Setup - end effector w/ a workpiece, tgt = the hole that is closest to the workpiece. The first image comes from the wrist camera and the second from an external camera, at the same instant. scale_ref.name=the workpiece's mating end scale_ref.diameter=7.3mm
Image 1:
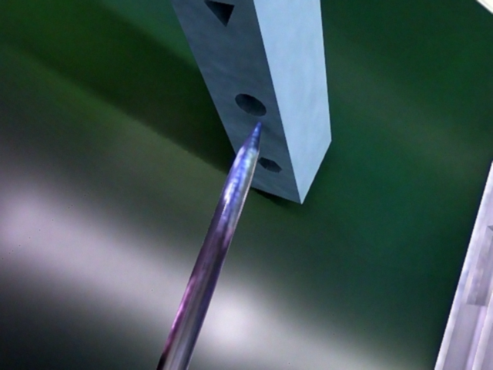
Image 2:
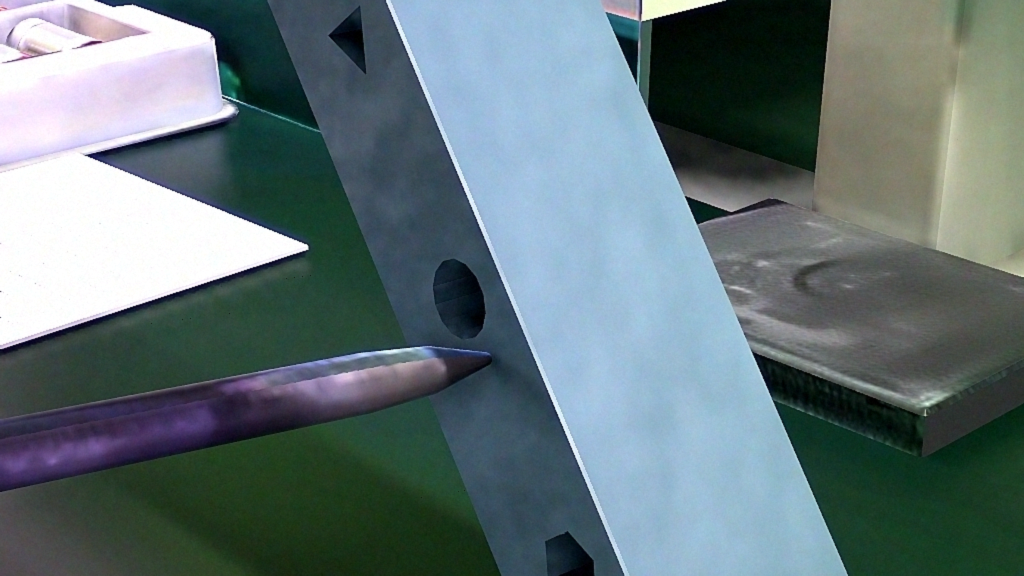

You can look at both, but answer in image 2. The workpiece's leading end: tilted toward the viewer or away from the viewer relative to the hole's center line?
Away
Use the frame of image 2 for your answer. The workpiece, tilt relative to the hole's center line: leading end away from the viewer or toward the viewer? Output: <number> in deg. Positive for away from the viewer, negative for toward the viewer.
9
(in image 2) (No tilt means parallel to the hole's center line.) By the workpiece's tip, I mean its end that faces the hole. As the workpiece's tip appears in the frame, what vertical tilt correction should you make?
Tip tilted up
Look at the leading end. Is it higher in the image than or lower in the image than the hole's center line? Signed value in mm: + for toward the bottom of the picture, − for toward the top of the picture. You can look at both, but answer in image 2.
10
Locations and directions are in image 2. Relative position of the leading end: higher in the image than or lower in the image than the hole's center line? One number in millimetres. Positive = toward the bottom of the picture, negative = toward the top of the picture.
10
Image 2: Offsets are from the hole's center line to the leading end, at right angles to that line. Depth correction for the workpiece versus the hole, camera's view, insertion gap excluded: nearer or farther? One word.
farther
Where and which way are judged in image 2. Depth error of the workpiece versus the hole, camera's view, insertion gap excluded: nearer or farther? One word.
nearer
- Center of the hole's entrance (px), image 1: (250, 105)
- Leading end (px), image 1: (259, 123)
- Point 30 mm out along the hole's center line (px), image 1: (212, 174)
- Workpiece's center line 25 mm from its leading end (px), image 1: (239, 179)
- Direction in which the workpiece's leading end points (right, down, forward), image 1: [0.29, -0.84, 0.45]
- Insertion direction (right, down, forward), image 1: [0.43, -0.83, 0.35]
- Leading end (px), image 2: (487, 358)
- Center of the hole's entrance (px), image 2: (458, 299)
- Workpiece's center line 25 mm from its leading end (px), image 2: (360, 384)
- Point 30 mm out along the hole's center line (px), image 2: (290, 349)
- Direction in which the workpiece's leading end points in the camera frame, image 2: [0.69, -0.12, 0.71]
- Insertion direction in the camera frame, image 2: [0.77, -0.23, 0.60]
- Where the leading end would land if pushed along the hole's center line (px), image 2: (489, 358)
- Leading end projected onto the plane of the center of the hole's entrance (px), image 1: (259, 122)
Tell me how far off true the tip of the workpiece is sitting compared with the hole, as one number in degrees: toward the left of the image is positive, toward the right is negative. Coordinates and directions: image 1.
7°
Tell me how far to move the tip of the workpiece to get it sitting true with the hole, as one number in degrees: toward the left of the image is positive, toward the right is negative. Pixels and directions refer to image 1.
-7°
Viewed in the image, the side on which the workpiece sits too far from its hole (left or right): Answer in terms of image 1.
Right
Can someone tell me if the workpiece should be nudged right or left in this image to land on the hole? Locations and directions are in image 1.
It should be nudged left.
